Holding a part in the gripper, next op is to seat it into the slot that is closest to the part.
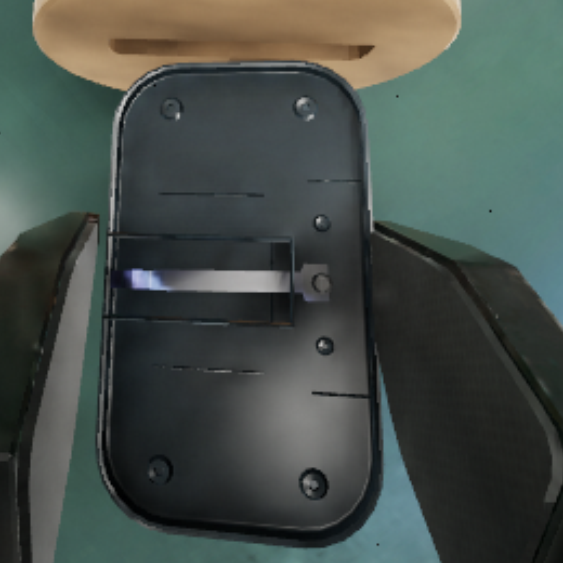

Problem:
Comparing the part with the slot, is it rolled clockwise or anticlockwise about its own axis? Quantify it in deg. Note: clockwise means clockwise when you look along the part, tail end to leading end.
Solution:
anticlockwise, 10 degrees
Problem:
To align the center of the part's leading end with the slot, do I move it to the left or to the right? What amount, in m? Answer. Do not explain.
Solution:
right, 0.0003 m
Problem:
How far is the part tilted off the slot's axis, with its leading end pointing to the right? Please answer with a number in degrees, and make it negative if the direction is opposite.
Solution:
1
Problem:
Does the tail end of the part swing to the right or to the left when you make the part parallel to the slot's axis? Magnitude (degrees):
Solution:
right, 1 degree
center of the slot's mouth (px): (238,49)
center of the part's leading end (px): (237,65)
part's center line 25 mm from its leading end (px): (236,216)
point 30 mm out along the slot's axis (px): (239,228)
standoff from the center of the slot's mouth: 0.0033 m
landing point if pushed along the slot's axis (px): (237,46)
